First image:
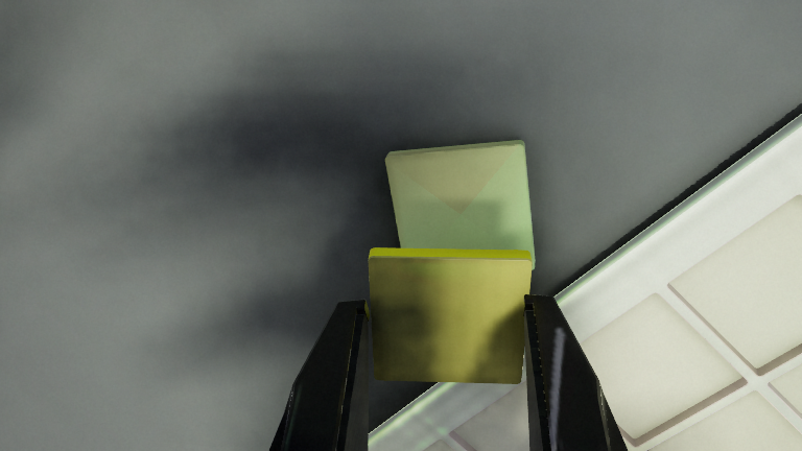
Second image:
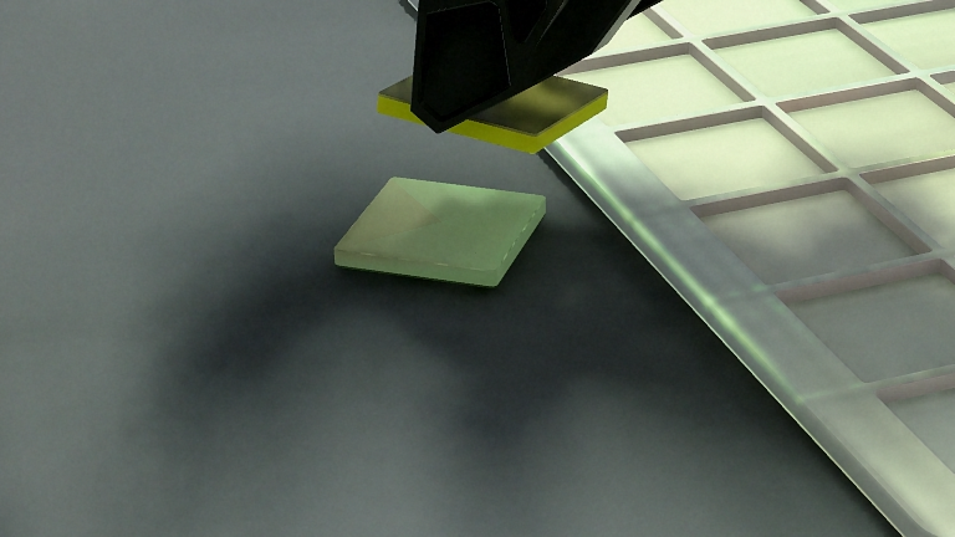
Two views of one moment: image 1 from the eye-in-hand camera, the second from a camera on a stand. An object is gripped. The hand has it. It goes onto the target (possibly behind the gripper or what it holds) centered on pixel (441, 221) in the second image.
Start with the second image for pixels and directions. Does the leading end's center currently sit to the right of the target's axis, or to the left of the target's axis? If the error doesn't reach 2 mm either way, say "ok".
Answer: right

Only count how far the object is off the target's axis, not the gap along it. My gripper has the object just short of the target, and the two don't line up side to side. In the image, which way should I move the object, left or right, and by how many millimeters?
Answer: Left, 8.5 mm

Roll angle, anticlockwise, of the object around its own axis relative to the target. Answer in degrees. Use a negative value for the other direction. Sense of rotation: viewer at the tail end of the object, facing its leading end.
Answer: -9

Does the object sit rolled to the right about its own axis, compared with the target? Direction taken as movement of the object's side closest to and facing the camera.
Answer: no

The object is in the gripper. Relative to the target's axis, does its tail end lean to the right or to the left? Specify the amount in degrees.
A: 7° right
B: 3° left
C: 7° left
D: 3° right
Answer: A

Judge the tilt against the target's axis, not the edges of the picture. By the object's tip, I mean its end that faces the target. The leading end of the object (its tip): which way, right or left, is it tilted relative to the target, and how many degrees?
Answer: Left, 7°

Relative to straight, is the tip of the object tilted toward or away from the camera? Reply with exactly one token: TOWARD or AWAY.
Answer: TOWARD

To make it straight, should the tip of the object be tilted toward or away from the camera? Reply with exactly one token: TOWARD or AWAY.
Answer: AWAY

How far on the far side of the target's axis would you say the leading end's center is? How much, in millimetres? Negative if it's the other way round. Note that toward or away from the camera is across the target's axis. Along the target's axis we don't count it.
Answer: -3.9

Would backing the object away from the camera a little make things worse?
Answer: No
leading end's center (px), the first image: (448, 312)
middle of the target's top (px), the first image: (460, 214)
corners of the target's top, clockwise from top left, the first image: (383, 156), (524, 143), (535, 271), (405, 277)
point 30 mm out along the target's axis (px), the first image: (438, 294)
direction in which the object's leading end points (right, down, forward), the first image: [0.06, -0.50, 0.87]
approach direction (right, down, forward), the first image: [0.20, -0.43, 0.88]
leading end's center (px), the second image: (493, 110)
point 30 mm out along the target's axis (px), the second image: (435, 46)
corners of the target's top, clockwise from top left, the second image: (391, 175), (547, 195), (496, 271), (331, 249)
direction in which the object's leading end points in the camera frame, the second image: [-0.10, 0.92, 0.39]
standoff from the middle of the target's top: 20.8 mm
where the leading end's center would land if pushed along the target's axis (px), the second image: (496, 231)
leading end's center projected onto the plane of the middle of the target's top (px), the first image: (462, 256)
